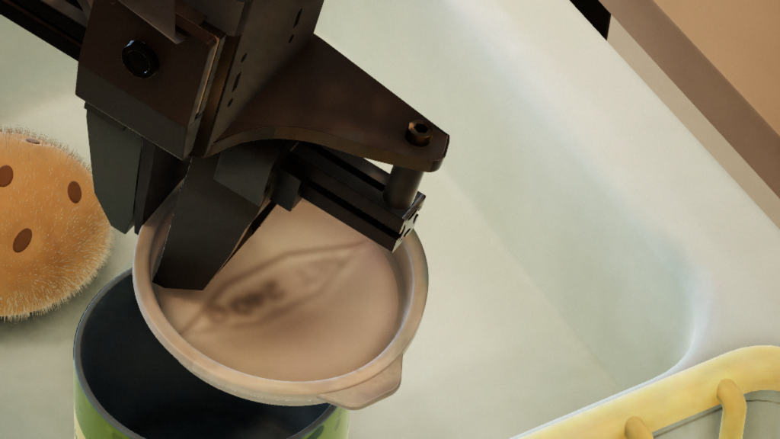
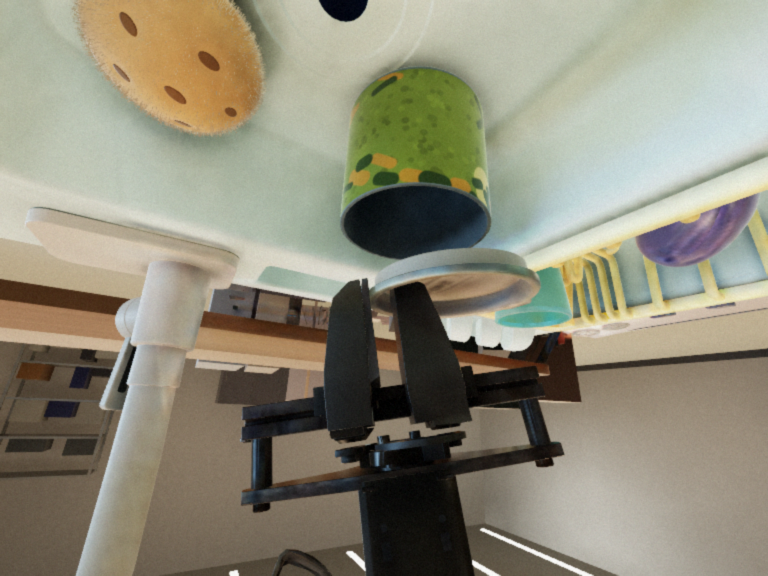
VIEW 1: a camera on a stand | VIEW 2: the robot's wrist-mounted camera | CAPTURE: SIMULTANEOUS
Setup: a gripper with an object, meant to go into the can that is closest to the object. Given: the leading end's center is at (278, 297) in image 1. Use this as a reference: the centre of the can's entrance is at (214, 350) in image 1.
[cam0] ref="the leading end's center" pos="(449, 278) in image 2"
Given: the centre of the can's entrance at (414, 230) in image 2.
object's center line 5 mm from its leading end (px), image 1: (280, 283)
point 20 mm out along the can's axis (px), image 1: (217, 289)
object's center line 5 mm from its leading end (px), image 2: (450, 290)
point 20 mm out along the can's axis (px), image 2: (413, 273)
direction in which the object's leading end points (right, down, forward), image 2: [-0.05, -0.95, 0.30]
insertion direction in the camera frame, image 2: [0.04, -0.94, 0.34]
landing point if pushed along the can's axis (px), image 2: (447, 227)
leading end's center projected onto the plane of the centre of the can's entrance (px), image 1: (273, 366)
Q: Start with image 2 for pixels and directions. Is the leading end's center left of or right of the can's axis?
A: right
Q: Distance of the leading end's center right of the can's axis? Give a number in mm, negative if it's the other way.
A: 14.0
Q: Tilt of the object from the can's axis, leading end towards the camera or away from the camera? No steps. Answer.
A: towards
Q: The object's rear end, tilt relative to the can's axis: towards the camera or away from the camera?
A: away
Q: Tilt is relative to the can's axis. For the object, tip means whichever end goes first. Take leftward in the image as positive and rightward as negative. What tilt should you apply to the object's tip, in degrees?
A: -5°
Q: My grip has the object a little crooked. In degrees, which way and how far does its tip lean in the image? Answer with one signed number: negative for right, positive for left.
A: 5°
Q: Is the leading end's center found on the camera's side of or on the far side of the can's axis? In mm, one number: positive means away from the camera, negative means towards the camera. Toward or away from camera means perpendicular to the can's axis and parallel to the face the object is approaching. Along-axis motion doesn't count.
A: -1.1
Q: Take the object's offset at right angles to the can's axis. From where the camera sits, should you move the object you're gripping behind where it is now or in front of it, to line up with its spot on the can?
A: Behind
